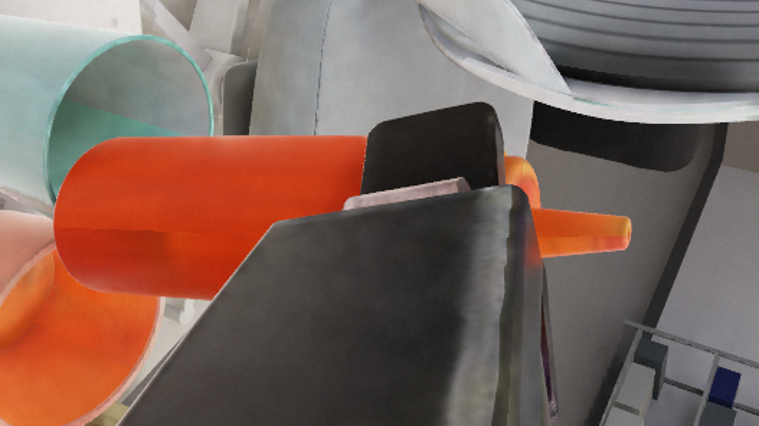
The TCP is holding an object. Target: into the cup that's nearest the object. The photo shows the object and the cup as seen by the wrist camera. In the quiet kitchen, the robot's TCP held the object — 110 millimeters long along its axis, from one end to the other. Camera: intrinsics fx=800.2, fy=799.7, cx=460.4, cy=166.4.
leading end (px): [116, 213]
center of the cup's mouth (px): [138, 141]
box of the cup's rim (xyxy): [47, 40, 211, 239]
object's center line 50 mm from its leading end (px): [311, 240]
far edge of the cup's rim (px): [203, 167]
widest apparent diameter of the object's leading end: 157 px
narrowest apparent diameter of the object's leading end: 119 px
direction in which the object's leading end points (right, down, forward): [-0.92, -0.08, 0.38]
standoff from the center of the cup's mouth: 3 mm
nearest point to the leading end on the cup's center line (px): [149, 144]
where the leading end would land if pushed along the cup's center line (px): [105, 209]

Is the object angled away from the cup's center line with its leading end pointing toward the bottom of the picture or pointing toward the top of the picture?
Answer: down

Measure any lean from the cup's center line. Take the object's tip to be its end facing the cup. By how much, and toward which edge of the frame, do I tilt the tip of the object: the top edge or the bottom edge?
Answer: 9° toward the top edge

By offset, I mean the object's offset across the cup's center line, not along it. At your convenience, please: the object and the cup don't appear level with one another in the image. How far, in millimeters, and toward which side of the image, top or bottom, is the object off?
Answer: Toward the bottom, 17 mm

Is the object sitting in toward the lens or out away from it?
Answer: in

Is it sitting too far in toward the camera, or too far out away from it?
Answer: Too far in toward the camera
